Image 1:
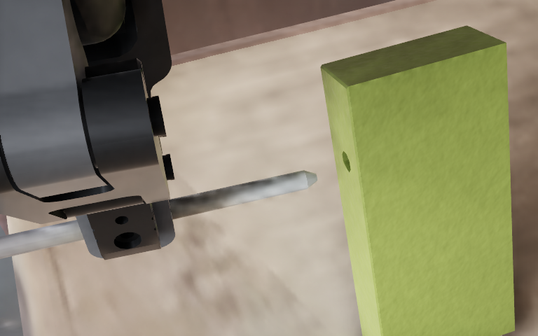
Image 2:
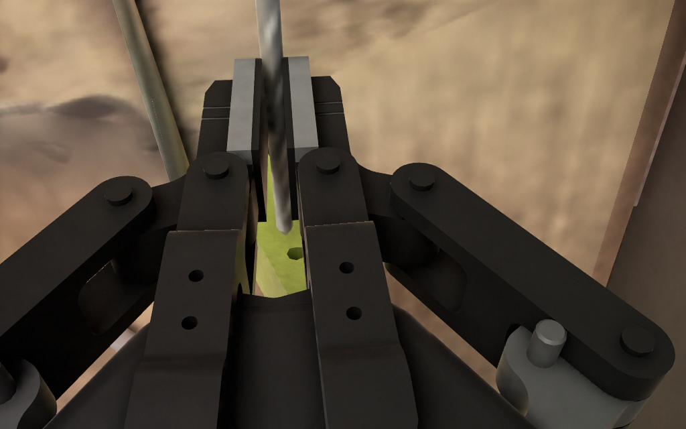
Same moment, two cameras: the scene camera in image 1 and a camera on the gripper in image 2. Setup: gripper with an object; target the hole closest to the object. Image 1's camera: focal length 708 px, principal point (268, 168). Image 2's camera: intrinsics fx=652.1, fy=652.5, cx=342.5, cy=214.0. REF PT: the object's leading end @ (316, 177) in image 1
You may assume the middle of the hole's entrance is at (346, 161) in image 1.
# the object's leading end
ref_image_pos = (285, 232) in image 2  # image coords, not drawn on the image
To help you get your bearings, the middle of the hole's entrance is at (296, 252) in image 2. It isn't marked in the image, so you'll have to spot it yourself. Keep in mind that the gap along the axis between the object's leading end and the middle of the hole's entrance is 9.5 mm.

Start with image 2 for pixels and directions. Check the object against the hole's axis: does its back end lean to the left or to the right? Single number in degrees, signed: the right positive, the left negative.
5
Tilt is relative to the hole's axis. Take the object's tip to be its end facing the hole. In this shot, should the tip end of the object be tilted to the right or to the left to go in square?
It should be tilted to the right.
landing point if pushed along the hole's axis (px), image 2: (289, 253)
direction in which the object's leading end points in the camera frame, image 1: [0.97, -0.21, 0.10]
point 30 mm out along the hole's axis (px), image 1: (242, 192)
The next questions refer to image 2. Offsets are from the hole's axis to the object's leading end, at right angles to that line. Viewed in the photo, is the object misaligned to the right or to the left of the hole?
Left
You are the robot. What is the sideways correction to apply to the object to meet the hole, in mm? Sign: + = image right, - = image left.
+2.1 mm
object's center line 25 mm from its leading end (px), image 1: (226, 197)
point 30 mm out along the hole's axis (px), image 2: (282, 183)
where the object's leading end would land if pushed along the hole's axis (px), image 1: (349, 167)
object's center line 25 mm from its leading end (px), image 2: (280, 171)
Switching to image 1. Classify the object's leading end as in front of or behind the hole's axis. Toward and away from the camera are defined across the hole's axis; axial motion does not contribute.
in front
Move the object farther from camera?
Yes
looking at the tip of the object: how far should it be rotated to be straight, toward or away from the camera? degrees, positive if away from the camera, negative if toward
+3°
